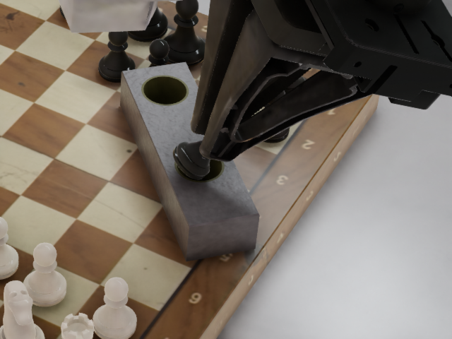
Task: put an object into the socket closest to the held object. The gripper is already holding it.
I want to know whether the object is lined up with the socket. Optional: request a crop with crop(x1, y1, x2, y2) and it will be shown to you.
crop(130, 120, 240, 230)
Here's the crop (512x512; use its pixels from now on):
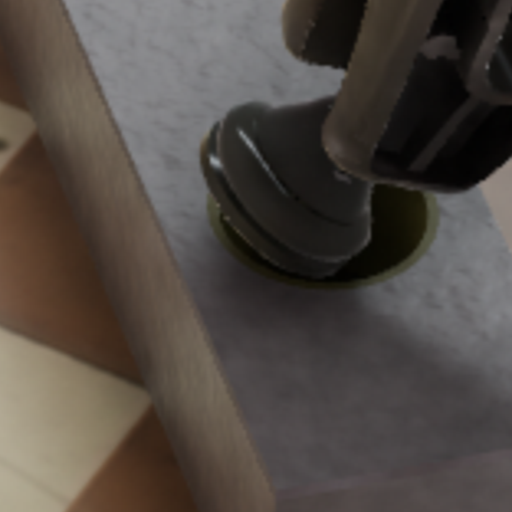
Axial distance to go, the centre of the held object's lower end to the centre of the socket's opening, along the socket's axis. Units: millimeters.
5 mm
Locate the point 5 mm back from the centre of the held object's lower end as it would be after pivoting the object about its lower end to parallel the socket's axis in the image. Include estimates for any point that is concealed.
(272, 159)
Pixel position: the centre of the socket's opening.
(323, 210)
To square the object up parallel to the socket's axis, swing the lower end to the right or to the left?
right
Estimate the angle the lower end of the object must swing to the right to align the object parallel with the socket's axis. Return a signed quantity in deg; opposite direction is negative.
37
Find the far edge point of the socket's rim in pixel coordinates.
(329, 139)
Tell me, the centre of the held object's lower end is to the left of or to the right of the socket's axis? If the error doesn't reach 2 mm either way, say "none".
left
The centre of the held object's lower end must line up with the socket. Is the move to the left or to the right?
right
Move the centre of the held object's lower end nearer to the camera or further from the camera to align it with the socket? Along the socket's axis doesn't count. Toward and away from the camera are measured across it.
further
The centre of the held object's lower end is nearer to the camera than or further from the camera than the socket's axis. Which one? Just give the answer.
nearer
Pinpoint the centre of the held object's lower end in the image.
(268, 204)
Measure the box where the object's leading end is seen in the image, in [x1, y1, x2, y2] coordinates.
[196, 128, 340, 280]
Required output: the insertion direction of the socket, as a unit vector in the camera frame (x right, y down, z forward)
[-0.08, 0.73, 0.68]
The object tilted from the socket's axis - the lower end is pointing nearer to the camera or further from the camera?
nearer
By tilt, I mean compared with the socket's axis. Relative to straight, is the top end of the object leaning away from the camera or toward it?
It leans 8 degrees away from the camera.
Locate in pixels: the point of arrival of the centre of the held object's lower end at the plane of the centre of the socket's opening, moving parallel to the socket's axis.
(265, 247)
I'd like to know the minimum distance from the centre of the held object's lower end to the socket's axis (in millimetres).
7
